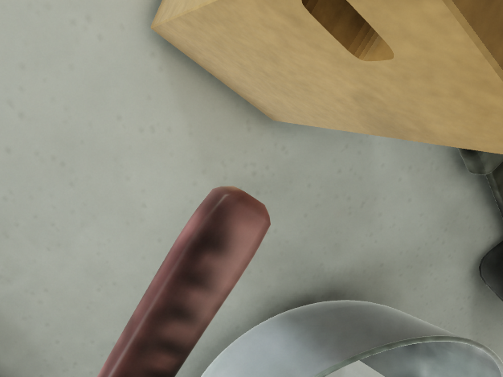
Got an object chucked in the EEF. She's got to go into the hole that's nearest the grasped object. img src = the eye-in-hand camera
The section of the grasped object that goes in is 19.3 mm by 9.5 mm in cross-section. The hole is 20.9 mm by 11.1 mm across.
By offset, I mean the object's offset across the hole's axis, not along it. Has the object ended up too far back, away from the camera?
Yes
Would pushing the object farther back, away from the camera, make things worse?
Yes
